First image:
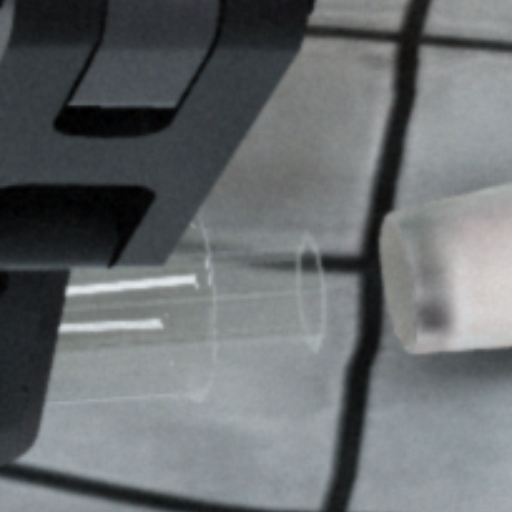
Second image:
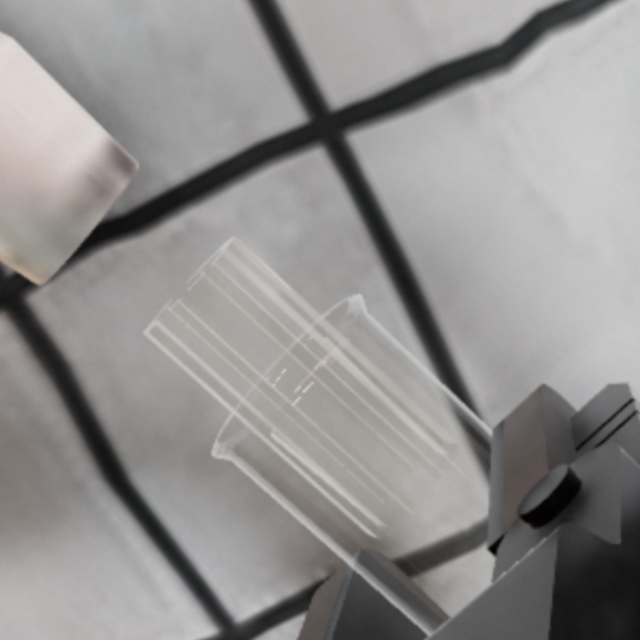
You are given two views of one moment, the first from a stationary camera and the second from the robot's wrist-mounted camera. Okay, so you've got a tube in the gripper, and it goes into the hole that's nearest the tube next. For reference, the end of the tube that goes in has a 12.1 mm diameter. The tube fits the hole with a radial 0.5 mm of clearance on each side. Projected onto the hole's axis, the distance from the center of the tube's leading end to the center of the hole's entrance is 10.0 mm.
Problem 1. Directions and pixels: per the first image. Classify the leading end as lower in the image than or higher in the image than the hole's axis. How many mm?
0.6 mm higher
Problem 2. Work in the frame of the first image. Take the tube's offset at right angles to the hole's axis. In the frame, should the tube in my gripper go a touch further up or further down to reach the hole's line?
down
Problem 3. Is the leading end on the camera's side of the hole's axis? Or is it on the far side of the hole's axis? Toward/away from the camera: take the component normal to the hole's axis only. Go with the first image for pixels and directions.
Camera's side
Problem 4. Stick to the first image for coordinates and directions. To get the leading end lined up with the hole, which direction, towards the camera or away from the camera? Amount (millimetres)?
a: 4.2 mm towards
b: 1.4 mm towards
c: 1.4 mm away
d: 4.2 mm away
d
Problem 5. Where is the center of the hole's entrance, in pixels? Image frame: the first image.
(397, 283)
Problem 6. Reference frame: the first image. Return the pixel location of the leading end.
(310, 291)
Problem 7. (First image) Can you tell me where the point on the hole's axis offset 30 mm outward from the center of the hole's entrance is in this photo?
(115, 328)
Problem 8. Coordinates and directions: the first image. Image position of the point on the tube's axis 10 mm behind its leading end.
(215, 298)
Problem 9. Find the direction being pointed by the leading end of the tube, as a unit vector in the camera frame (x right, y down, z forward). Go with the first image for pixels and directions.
[0.96, -0.07, 0.26]
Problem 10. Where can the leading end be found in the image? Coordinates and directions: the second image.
(188, 284)
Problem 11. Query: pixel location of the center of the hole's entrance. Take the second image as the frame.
(90, 226)
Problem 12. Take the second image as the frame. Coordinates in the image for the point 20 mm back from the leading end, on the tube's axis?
(343, 426)
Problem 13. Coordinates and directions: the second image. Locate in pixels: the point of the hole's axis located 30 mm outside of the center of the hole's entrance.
(330, 420)
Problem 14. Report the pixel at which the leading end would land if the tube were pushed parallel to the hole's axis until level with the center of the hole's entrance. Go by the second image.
(103, 214)
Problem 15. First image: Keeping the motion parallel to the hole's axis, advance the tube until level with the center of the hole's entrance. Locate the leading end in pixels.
(405, 276)
